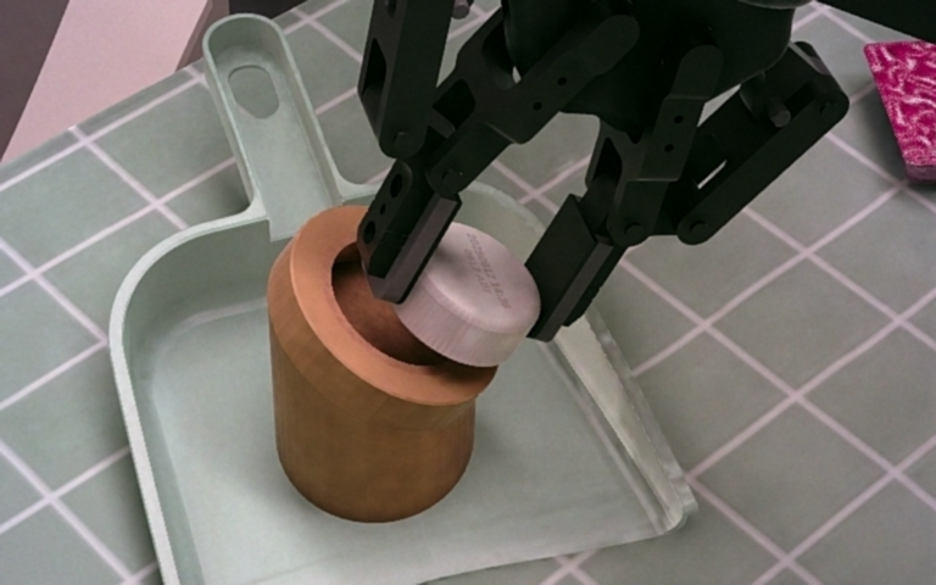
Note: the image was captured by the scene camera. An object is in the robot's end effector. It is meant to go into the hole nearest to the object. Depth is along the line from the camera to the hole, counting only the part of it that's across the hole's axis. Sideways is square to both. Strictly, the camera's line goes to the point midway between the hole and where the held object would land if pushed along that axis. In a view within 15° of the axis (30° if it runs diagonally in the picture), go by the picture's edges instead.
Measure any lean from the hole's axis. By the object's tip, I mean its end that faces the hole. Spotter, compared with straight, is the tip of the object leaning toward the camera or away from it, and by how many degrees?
Toward the camera, 6.3°

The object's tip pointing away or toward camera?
toward

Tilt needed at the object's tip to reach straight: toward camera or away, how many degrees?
Away, 6.3°

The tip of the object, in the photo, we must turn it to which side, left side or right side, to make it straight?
left

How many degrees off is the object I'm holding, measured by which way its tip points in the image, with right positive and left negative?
5.3°

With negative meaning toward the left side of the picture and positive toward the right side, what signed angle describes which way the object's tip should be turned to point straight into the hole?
-5.3°

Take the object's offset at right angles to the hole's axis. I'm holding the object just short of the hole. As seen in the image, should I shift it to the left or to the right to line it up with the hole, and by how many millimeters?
To the left, 12 mm

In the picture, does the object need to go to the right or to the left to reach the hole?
It needs to go to the left.
